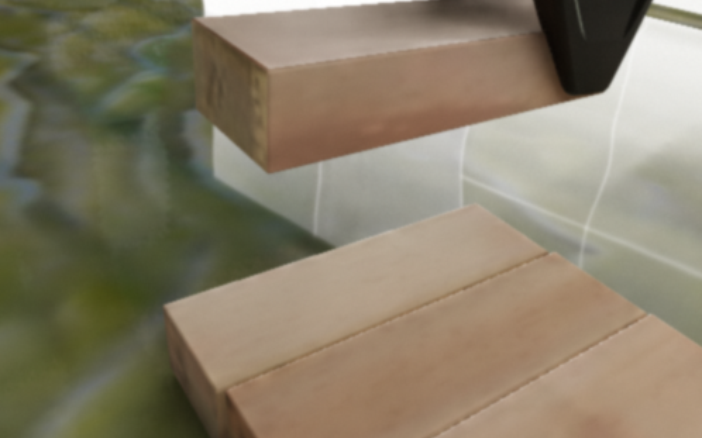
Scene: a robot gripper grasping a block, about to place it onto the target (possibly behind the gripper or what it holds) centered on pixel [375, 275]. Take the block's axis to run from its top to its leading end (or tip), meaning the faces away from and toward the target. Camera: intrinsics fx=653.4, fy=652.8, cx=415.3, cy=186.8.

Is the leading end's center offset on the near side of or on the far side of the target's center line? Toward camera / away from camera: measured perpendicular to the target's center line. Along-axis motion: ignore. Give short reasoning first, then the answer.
Leading end at (424,100), target at (375,275)
Gap along the axis ≈ 34.6 mm
Pushed straight on, it lands at (408,258)
Its miss has a component of 19.7 px to the far side
Scale that way ≈ 2.94 px/mm
Offset = 19.7 / 2.94 = 6.7 mm
=> Far side

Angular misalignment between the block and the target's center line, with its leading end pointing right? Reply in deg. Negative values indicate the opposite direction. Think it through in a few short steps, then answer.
Leading end at (424,100)
10 mm back along its center line: (431,46)
If it were straight, that would be at (430,46)
The difference has a component of 1.2 px right
At about 5.8 px/mm, that's 1.2 / 5.8 = 0.2 mm
Its top leans asin(0.2 / 10) = 1° that way, so its leading end points left
=> -1

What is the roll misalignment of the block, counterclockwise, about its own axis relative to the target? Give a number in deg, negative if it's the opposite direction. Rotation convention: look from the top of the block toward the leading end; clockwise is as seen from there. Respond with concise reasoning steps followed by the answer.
Across its leading end, its midline runs from (228,140) to (559,73)
Matched to the target, that would run from (225,137) to (562,75)
So it's rolled about 2° counterclockwise
=> +2
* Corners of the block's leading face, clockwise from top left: (195,110), (518,56), (604,93), (267,175)
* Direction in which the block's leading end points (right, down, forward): [-0.11, 0.87, 0.49]
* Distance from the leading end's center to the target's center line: 9.2 mm
